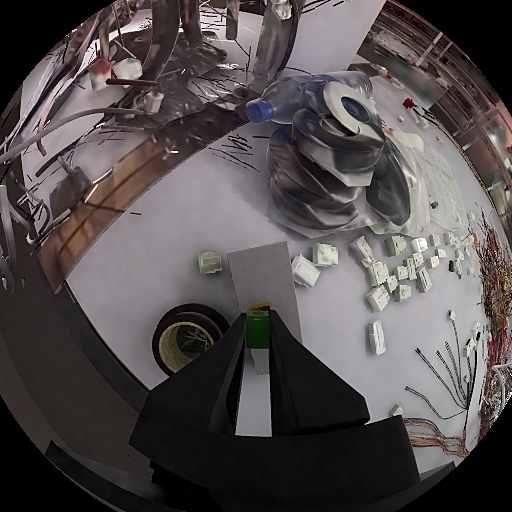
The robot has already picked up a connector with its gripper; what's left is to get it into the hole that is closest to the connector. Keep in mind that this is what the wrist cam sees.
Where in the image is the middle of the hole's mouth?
(262, 322)
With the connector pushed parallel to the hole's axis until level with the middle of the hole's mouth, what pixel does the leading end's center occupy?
(257, 319)
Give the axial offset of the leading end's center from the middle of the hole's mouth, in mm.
9.4 mm
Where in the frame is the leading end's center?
(257, 325)
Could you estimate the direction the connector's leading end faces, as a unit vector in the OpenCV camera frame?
[0.03, -0.14, 0.99]
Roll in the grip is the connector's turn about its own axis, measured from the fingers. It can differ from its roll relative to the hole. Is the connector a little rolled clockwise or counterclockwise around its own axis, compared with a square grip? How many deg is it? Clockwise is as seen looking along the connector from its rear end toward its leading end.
Counterclockwise, 1°
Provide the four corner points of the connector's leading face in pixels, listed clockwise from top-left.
(245, 310), (269, 310), (268, 340), (246, 340)
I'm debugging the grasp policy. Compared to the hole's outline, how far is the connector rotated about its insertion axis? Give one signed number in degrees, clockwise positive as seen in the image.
11°
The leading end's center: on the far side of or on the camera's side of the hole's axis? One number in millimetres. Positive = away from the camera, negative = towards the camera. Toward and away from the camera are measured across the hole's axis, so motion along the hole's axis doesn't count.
-2.6
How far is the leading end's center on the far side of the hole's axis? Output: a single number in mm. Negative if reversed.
-2.6
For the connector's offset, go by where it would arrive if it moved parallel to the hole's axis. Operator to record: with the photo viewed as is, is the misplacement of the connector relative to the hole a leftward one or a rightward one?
Leftward
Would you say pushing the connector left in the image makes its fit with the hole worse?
Yes
